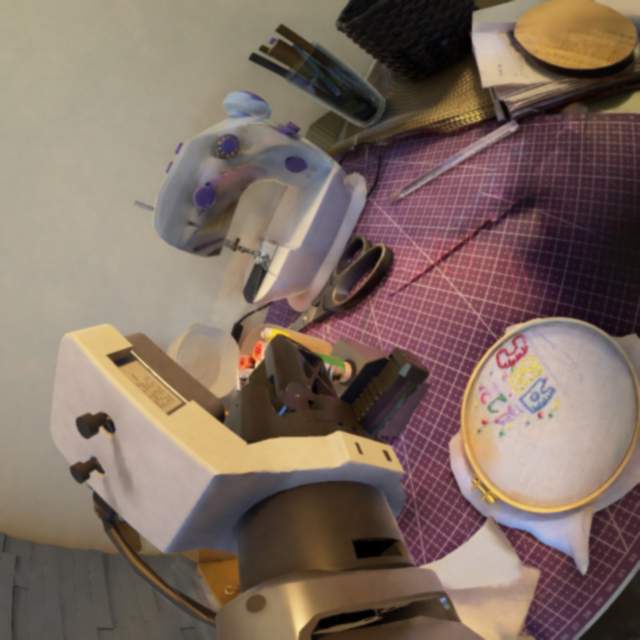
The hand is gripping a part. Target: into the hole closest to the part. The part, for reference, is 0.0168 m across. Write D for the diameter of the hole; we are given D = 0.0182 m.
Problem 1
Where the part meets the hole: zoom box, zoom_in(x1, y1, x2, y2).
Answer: zoom_in(280, 330, 380, 430)
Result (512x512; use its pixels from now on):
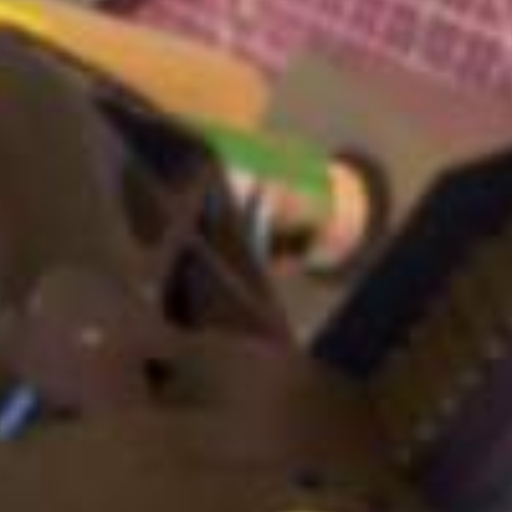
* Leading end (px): (330, 215)
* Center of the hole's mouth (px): (342, 218)
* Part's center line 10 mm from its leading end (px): (271, 203)
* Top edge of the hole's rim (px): (357, 149)
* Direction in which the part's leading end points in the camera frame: [0.78, 0.25, 0.57]
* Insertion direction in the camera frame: [0.77, 0.26, 0.58]
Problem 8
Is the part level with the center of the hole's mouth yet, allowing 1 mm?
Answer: Yes
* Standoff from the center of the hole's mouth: 0.4 mm
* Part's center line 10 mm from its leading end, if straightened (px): (272, 202)
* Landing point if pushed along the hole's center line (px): (332, 216)
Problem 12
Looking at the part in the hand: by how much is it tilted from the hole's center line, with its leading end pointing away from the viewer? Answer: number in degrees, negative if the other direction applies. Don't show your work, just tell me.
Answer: -0.2
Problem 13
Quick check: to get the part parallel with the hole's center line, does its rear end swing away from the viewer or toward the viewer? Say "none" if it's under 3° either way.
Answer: none
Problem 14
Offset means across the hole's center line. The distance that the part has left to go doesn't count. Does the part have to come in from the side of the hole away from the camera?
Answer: Yes
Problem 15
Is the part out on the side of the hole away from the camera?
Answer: Yes
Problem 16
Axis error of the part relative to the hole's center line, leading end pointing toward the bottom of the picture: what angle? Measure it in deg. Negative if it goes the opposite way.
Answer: -0.5
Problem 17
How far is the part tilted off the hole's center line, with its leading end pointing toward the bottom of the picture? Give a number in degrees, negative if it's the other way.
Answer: -0.5
